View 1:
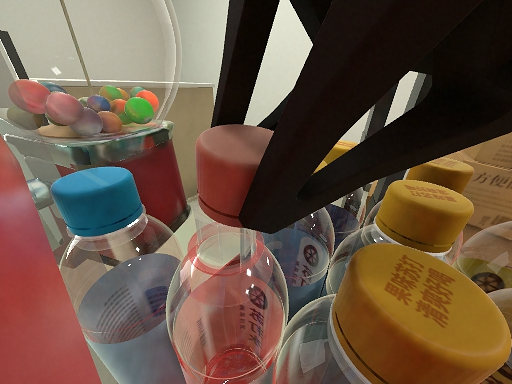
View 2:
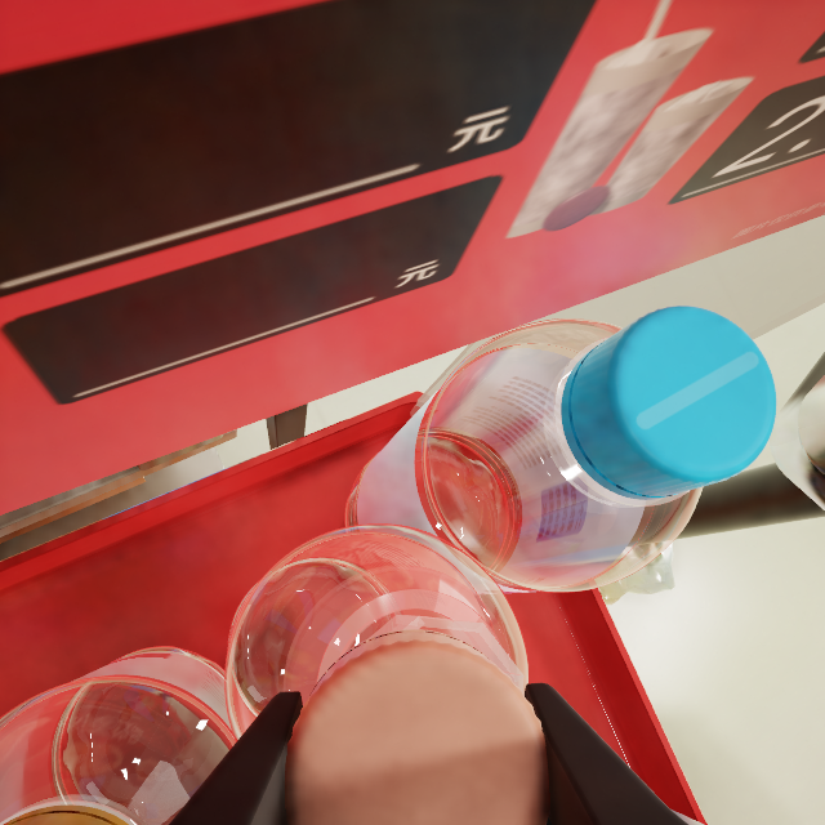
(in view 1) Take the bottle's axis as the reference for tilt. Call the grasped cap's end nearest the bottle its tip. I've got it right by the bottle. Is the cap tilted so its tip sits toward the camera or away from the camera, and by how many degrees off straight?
Tip away from the camera, 9°

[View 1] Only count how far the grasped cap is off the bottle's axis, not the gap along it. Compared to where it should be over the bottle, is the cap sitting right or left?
right

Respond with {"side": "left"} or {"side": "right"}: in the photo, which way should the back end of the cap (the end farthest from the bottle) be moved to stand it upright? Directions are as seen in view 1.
{"side": "left"}

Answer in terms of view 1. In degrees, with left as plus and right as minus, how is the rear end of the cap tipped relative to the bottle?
-4°

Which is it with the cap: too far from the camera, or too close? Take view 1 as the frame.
Too close to the camera, 3.7 mm.

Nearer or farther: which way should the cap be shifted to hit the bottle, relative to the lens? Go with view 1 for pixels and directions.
Farther
